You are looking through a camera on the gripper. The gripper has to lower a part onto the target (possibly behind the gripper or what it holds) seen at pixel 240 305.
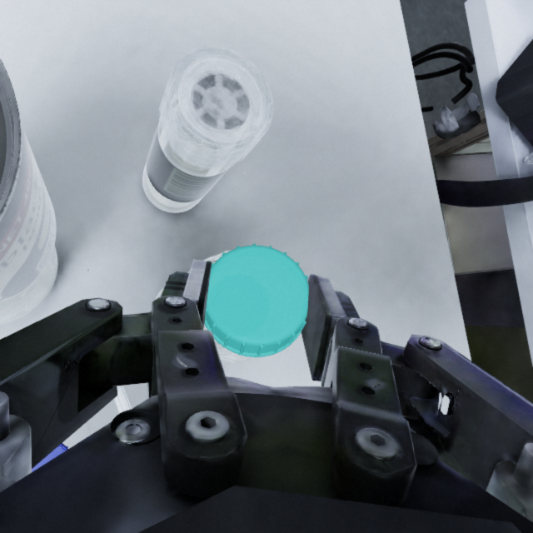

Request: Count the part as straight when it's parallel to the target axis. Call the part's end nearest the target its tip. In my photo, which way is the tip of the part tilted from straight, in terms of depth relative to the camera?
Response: Away from the camera

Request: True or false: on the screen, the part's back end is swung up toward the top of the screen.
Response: True

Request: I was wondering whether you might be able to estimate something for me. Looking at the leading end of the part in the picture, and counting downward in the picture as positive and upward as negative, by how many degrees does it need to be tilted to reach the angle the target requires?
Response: -20°

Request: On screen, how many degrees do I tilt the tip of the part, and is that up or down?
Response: 20°, up
